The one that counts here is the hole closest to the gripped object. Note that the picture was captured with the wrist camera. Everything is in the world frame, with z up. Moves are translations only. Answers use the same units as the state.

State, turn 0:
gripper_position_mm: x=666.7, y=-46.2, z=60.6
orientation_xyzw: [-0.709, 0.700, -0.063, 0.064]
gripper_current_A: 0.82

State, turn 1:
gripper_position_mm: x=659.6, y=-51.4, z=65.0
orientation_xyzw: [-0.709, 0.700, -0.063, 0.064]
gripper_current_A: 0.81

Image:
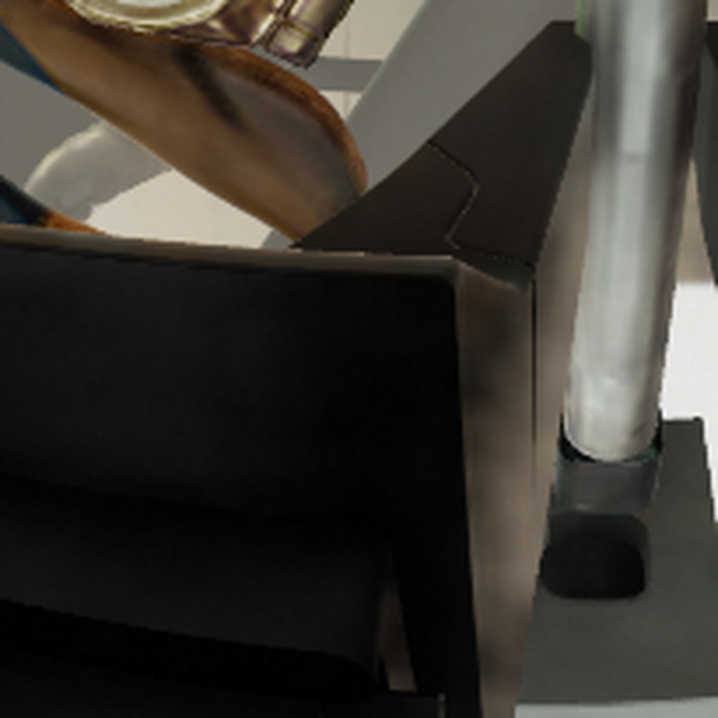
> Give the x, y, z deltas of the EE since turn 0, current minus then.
x=-7.1, y=-5.2, z=4.4
